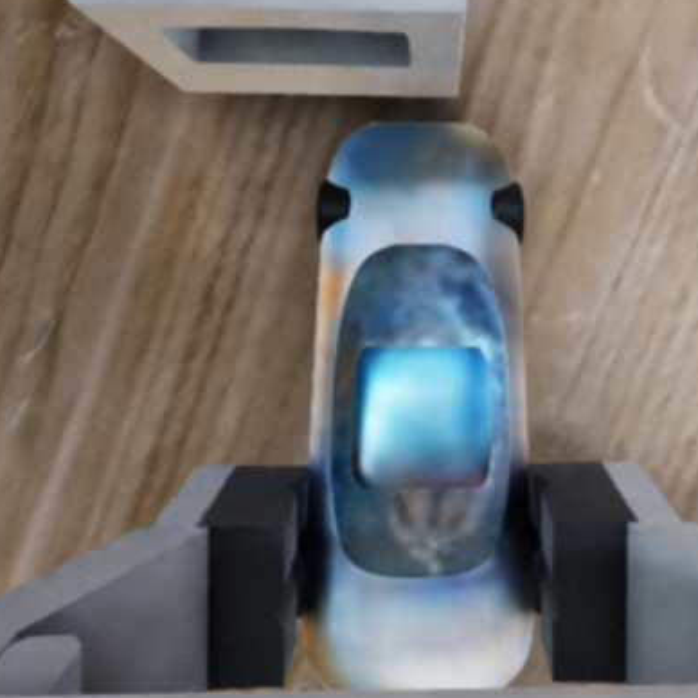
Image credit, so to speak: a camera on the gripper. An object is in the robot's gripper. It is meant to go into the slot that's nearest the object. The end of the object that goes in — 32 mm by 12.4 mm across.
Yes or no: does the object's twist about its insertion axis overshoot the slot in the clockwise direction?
Yes
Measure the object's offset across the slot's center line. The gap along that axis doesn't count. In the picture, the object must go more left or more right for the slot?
More left
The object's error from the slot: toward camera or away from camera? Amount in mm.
Away from camera, 14.7 mm.
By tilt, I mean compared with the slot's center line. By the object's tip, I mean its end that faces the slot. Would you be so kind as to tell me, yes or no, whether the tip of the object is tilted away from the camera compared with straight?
Yes
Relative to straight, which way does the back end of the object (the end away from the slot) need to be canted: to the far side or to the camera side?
Far side
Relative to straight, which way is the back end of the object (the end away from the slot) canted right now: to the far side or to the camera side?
Camera side
